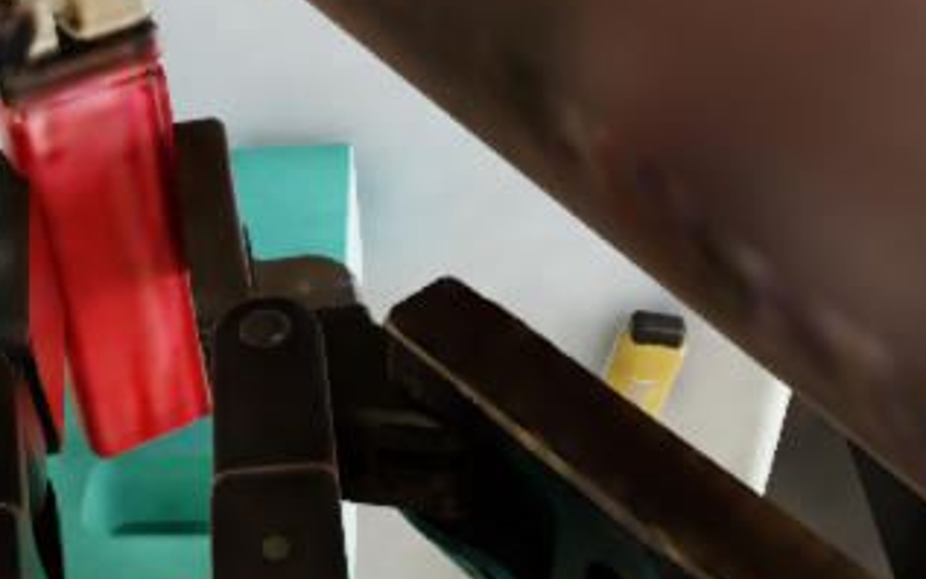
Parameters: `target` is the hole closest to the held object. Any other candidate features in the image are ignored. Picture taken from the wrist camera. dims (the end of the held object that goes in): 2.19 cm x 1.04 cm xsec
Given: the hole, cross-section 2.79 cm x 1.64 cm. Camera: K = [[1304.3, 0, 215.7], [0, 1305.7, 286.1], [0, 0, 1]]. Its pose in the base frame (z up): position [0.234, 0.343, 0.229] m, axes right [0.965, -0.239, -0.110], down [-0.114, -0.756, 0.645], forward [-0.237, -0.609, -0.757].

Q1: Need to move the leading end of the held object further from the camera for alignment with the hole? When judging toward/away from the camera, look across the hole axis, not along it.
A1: No
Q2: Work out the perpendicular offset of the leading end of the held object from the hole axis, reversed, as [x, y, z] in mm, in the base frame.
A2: [1.5, -0.2, 3.8]
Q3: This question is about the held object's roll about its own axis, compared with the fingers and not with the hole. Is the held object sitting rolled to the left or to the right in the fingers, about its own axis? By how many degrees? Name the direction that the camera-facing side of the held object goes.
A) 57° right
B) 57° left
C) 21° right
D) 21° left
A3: C
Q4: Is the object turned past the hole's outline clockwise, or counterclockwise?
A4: counterclockwise
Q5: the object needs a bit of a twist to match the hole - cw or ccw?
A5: cw
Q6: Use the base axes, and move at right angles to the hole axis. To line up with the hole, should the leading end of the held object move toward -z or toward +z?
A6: +z
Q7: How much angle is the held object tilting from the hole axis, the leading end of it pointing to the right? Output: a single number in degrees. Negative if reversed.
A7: 0
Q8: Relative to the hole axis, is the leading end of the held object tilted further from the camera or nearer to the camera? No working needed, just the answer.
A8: Nearer
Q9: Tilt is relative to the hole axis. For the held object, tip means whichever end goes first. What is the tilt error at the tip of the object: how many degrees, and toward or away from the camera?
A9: 4° toward the camera
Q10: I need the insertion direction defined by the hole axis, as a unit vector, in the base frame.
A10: [-0.10, -0.99, 0.00]
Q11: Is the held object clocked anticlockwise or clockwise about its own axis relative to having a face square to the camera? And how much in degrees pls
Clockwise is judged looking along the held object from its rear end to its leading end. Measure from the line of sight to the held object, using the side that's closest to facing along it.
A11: 14° anticlockwise
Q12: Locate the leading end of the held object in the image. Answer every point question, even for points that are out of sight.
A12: [151, 426]
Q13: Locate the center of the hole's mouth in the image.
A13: [169, 495]
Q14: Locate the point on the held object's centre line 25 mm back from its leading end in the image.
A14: [118, 296]
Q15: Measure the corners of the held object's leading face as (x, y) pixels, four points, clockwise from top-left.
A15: [79, 436], [199, 384], [224, 415], [100, 470]
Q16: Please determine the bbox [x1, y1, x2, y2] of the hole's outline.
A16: [74, 454, 261, 537]
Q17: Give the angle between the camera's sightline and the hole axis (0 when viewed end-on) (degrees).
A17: 42
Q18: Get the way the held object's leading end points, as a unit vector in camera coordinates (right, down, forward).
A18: [0.16, 0.80, 0.58]
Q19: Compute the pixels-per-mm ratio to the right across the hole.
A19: 6.4
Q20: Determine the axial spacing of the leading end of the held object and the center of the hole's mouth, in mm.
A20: 11.5
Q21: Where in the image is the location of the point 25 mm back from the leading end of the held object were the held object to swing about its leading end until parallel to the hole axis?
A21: [121, 303]
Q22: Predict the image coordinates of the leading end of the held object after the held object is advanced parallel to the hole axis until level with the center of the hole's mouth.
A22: [163, 476]
